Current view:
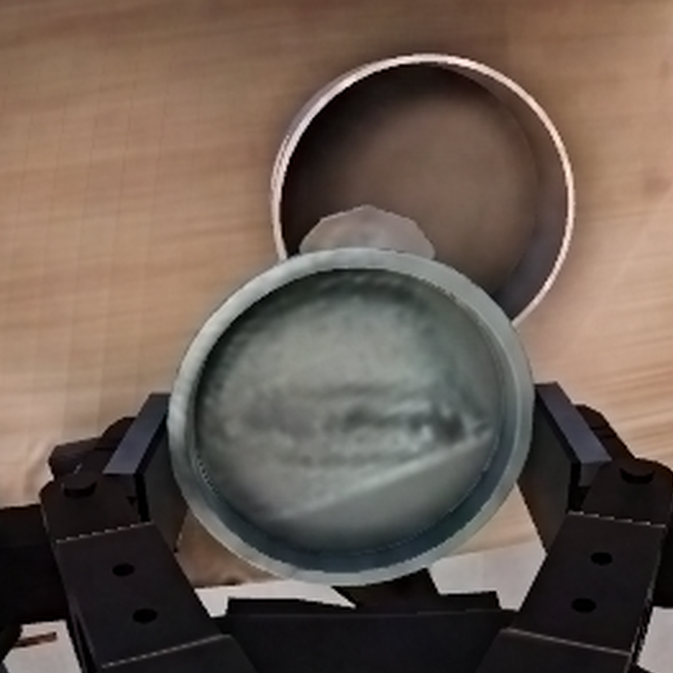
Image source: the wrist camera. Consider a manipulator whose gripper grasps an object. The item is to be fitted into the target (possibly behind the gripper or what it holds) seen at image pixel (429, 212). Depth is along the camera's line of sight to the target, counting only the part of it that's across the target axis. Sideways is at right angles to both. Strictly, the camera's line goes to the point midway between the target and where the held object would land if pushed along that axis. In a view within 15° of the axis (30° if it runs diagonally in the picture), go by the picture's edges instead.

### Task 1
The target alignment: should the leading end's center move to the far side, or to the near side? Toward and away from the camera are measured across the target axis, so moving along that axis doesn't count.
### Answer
Near side

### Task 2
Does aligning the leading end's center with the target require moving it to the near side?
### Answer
Yes

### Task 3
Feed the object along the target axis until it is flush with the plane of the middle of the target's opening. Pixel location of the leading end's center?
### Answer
[340, 378]

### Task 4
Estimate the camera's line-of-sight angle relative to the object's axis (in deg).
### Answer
24.2

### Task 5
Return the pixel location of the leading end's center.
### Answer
[350, 414]

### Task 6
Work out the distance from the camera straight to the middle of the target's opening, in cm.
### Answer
15.7 cm

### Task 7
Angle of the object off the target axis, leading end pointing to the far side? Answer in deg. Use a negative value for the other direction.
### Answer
0.6

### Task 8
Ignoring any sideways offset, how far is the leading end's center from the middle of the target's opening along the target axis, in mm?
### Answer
18 mm

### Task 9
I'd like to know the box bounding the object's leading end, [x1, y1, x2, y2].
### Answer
[197, 264, 499, 543]

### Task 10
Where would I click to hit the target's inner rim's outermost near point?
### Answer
[352, 81]

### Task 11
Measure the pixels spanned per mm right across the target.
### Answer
5.0

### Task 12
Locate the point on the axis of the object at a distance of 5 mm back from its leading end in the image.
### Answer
[354, 425]
